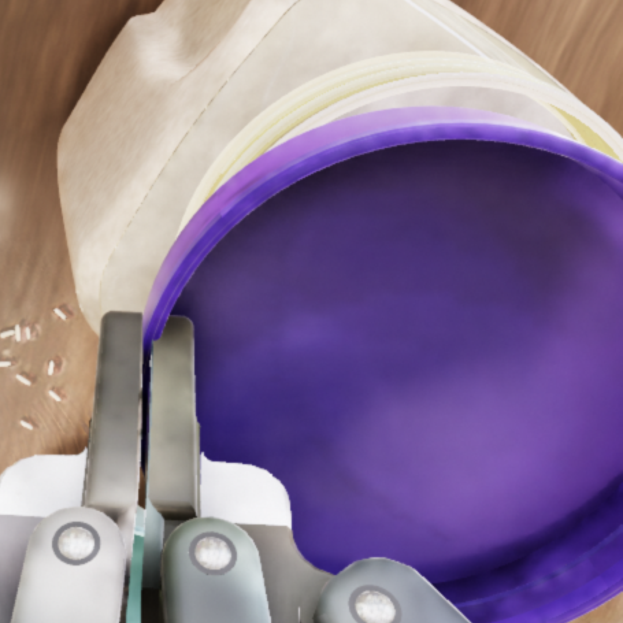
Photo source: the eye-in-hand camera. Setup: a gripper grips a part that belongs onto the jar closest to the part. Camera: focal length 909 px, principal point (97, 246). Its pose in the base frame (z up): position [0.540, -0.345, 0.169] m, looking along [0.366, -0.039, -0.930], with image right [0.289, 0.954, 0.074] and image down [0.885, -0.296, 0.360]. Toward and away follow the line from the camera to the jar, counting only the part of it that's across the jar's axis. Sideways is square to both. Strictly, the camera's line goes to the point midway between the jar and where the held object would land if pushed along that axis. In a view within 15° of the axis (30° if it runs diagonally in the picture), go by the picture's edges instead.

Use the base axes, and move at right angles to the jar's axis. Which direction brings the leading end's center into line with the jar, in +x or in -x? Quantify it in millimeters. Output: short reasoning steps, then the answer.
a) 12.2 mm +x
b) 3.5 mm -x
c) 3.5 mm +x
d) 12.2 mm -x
Move right ≈ 8.7 mm, along [-0.43, 0.90, 0.00]
Move away from the camera ≈ 0.3 mm, along [0.90, 0.43, 0.00]
x: 8.7 × -0.43 + 0.3 × 0.9 = -3.5 mm
Answer: b
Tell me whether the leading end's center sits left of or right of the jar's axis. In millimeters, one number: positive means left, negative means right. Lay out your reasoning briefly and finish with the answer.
Leading end at (404, 369), jar at (428, 319)
Gap along the axis ≈ 7.4 mm
Pushed straight on, it lands at (388, 349)
Its miss has a component of 49.4 px left
Scale that way ≈ 5.69 px/mm
Offset = 49.4 / 5.69 = 8.7 mm
Answer: 8.7
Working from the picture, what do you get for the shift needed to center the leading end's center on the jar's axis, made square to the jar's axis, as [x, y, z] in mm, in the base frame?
[-3.4, 8.0, 0.0]
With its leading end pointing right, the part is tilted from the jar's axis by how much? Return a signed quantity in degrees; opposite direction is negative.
4
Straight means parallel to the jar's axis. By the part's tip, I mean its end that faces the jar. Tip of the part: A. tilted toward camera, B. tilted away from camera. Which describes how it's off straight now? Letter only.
B
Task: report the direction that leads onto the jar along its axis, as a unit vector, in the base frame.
[0.00, 0.00, -1.00]
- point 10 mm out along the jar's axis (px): (452, 345)
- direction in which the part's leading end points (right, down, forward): [0.05, -0.34, 0.94]
